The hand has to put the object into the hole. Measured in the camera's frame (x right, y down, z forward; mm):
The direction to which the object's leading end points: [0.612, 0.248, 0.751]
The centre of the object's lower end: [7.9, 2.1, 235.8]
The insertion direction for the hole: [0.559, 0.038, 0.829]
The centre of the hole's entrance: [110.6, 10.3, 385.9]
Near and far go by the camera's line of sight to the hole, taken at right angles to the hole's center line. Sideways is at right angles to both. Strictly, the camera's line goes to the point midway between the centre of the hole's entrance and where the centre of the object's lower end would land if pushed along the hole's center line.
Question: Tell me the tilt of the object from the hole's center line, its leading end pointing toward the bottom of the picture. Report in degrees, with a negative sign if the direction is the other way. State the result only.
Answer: 12
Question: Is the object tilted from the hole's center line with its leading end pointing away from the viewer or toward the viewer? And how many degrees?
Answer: toward, 6°
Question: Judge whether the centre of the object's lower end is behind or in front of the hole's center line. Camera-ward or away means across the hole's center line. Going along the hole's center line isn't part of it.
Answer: behind
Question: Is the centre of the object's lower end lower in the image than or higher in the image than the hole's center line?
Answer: higher
